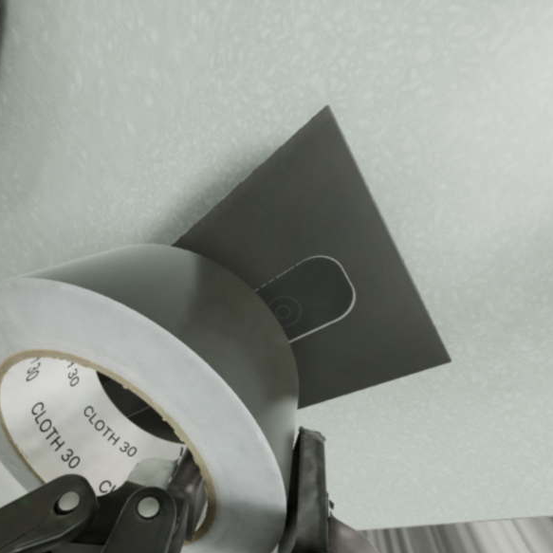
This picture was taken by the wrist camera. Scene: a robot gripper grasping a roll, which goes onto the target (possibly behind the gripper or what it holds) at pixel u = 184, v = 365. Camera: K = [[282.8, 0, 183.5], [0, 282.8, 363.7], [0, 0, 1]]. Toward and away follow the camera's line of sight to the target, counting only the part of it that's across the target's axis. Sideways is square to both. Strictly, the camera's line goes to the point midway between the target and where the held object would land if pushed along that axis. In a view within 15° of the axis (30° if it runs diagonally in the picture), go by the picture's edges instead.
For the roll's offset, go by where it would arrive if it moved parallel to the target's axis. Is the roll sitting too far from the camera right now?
No

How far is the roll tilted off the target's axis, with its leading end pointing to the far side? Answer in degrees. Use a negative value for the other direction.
1

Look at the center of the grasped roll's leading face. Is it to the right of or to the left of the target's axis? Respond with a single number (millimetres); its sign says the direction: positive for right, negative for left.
-5.0

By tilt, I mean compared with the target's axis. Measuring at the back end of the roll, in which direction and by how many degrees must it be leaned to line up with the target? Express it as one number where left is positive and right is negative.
-4°

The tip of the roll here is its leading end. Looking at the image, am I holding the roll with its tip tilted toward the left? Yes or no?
No
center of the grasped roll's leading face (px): (162, 379)
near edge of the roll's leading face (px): (231, 270)
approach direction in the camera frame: [0.33, -0.53, 0.78]
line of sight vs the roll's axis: 43°
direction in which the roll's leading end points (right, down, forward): [0.38, -0.49, 0.79]
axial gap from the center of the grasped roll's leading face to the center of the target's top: 24.9 mm
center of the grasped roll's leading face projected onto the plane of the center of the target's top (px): (181, 352)
